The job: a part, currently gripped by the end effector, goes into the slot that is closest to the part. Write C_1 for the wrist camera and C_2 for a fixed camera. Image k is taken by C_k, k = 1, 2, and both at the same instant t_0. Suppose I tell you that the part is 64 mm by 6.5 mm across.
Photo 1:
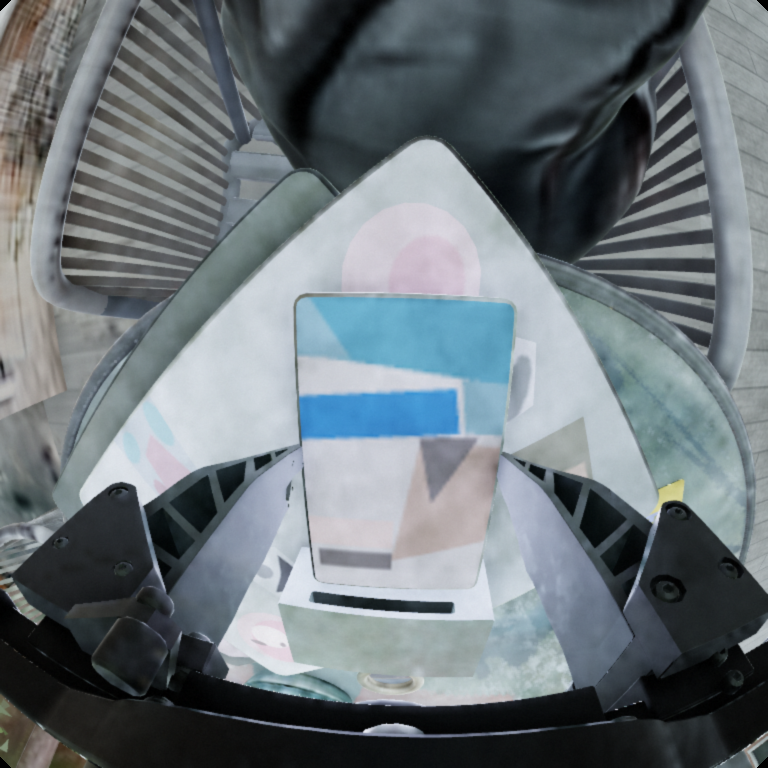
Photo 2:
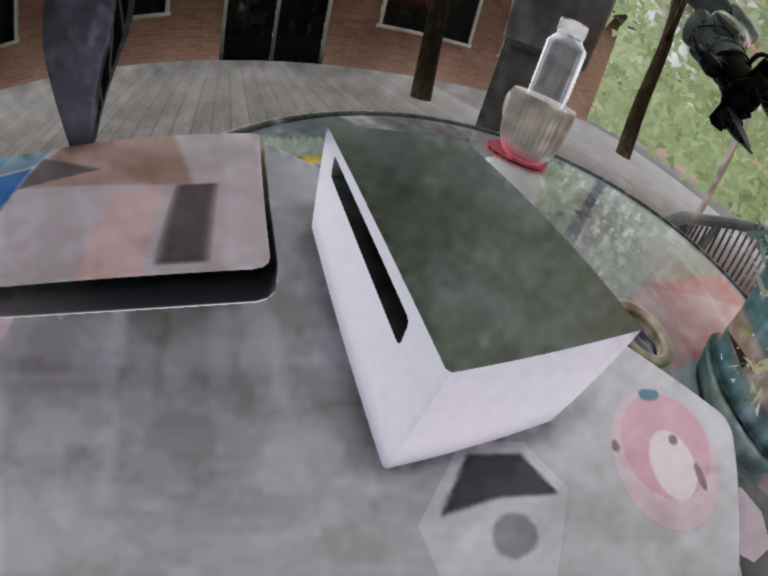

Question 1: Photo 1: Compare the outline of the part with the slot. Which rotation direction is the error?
Counterclockwise

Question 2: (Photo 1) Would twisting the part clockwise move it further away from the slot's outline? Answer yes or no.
No

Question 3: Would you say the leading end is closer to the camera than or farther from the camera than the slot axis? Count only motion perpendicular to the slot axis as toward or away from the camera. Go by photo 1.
Closer

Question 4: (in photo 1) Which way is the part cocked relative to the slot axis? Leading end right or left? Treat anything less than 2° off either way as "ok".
ok

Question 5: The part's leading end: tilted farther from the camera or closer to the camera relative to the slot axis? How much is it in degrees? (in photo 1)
1° closer

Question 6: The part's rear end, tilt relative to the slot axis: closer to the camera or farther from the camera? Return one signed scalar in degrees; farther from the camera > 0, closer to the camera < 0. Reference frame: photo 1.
1
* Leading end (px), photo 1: (394,584)
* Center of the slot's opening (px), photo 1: (381,604)
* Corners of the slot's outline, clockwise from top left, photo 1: (311,590), (454,602), (455,613), (308,601)
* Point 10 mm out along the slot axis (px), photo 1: (381,590)
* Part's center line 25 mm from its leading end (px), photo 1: (397,537)
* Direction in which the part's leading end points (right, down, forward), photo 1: [-0.02, 0.96, 0.27]
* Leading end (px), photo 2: (267,191)
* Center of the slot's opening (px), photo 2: (358,226)
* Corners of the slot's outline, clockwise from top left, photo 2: (334,155), (409,321), (398,346), (330,176)
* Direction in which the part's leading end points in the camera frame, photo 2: [0.93, -0.06, 0.36]
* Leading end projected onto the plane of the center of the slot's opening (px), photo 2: (357,193)
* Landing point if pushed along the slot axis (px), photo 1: (392,615)
